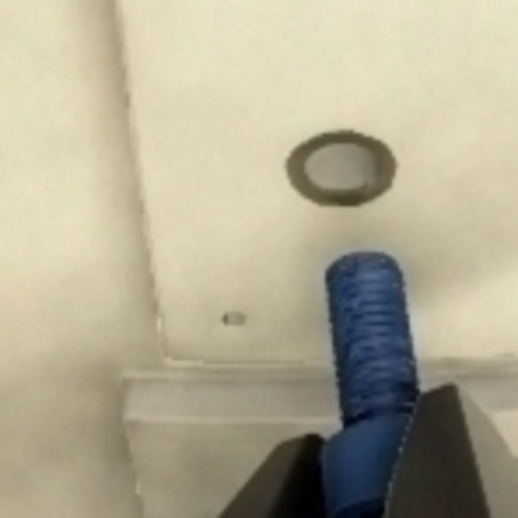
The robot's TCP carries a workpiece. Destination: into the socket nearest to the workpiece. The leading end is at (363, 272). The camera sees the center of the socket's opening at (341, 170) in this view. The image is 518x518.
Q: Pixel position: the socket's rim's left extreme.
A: (303, 172)

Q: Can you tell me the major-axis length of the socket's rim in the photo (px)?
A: 76

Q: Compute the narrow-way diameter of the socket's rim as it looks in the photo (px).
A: 53

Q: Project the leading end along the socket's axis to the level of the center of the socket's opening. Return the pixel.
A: (355, 168)

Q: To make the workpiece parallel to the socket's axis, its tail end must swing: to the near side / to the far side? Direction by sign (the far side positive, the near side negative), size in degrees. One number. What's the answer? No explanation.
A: -7

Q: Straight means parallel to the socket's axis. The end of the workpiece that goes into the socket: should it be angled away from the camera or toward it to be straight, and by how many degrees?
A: Away from the camera, 7°

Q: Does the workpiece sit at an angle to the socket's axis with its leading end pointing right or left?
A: left

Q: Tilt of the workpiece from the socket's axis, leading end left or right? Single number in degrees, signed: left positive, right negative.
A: 3

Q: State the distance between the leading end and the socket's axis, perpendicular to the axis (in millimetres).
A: 1.7
